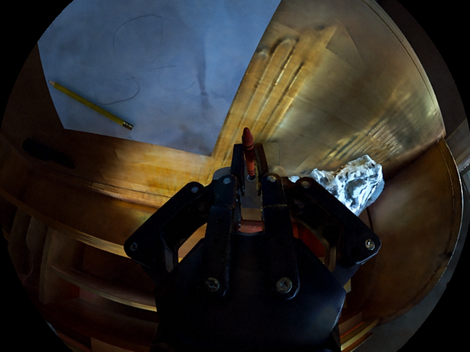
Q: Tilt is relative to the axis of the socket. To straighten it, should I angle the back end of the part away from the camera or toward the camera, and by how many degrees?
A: Away from the camera, 14.7 degrees
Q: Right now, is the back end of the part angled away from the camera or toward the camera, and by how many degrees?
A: Toward the camera, 14.7 degrees
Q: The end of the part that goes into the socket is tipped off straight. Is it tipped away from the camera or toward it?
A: away
